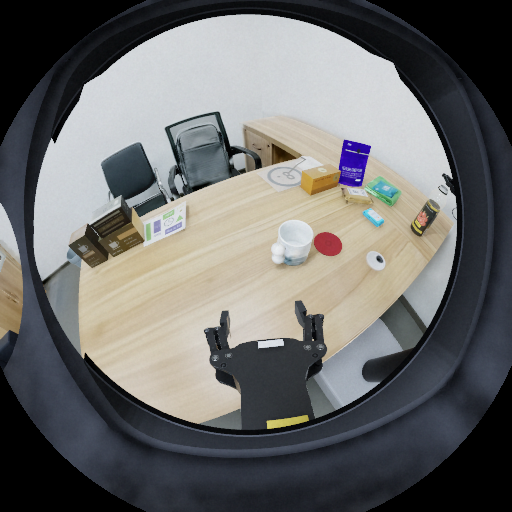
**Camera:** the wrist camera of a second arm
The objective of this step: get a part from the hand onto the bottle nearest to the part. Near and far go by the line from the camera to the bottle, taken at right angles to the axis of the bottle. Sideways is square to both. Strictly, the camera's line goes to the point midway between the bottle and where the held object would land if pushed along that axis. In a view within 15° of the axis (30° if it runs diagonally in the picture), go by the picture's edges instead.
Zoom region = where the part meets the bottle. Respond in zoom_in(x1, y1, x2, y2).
zoom_in(400, 140, 500, 240)
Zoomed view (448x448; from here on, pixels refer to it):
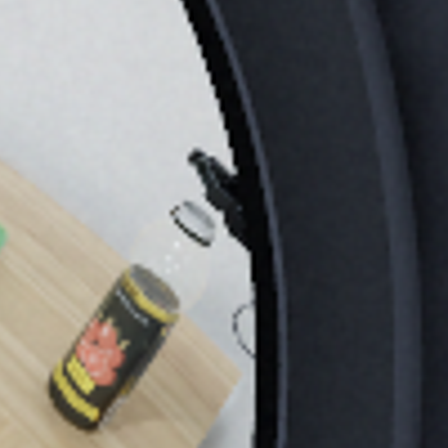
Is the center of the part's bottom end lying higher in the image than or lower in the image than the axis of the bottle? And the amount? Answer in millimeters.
Can't tell exactly from this view: probably between 16.0 mm higher and 1.0 mm higher. I'd look again from closer, or from another side.
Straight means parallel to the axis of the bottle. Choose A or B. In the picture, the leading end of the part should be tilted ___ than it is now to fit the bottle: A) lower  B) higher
A
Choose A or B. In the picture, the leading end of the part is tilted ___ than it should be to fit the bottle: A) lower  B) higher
B
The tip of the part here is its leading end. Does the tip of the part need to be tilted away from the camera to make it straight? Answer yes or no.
yes
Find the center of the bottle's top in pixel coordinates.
[199, 214]
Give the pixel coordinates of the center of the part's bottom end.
[204, 187]
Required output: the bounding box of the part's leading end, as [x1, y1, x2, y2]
[191, 162, 216, 212]
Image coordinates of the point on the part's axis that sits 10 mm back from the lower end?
[214, 181]
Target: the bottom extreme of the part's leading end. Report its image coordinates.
[216, 212]
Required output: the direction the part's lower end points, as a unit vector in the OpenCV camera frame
[-0.41, 0.28, 0.87]
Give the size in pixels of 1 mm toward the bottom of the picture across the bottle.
1.3
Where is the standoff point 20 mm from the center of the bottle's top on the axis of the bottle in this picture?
[210, 194]
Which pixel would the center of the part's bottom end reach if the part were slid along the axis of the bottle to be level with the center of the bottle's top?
[194, 206]
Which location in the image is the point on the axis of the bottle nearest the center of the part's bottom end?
[210, 195]
